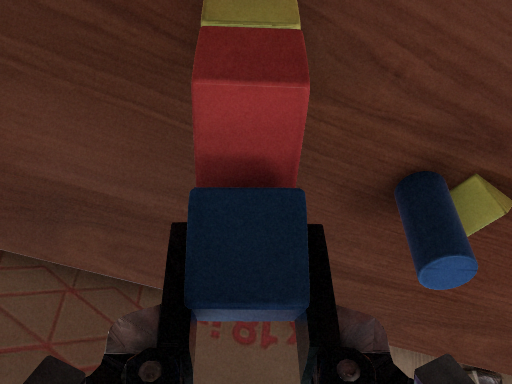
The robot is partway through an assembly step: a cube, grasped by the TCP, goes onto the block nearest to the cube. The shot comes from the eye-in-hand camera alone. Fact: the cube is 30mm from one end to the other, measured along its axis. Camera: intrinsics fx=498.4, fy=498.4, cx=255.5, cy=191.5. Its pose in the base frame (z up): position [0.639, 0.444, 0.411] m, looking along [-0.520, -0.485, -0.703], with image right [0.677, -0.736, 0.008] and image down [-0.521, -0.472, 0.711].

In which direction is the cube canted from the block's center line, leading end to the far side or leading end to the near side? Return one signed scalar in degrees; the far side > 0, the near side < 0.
-24

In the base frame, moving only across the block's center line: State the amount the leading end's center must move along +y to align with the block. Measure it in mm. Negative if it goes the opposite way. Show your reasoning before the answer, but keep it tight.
Move right ≈ -0.1 mm, along [0.66, -0.75, 0.00]
Move to the far side ≈ -4.3 mm, along [-0.75, -0.66, 0.00]
y: -0.1 × -0.75 + -4.3 × -0.66 = 2.9 mm
=> +2.9

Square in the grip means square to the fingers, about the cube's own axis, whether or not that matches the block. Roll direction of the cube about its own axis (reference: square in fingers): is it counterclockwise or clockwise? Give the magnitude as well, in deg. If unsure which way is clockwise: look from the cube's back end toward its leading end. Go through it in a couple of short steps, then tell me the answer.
Across its leading end, its midline runs from (193, 204) to (300, 204)
Square in the fingers, that would run from (193, 203) to (300, 205)
So it's rolled about 1° counterclockwise
=> 1 deg counterclockwise

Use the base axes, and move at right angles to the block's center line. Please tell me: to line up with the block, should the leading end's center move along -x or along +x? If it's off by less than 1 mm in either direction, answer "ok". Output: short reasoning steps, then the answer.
Move right ≈ -0.1 mm, along [0.66, -0.75, 0.00]
Move to the far side ≈ -4.3 mm, along [-0.75, -0.66, 0.00]
x: -0.1 × 0.66 + -4.3 × -0.75 = 3.2 mm
=> +x

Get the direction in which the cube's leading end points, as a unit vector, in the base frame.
[0.31, 0.27, -0.91]

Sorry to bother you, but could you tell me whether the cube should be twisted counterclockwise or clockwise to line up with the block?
Clockwise

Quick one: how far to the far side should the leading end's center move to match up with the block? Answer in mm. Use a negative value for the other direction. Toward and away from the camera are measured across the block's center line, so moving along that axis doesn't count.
-4.3

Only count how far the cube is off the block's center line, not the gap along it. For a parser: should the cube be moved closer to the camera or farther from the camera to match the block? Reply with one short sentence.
It should be moved closer to the camera.

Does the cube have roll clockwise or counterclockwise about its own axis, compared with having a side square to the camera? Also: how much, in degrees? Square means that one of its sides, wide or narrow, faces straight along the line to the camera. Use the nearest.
0 deg

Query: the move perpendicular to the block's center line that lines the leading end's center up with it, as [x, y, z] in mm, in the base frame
[3.2, 3.0, 0.0]

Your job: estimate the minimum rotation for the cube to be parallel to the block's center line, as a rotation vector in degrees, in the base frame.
[-16, 18, 0]

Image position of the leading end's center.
(246, 204)

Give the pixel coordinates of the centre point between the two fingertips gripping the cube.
(245, 242)

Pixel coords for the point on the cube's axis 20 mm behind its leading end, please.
(246, 275)

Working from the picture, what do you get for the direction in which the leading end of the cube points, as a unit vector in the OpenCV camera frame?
[0.00, -0.94, 0.35]

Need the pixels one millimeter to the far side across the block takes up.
2.6

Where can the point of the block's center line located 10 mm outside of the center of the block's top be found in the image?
(246, 199)

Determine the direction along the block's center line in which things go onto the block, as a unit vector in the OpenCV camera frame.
[-0.01, -0.71, 0.70]

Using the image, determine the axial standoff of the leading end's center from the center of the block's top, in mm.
7.7

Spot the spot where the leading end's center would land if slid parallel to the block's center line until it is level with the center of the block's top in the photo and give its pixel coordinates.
(246, 185)

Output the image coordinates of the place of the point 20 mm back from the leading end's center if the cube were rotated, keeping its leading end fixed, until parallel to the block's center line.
(246, 262)
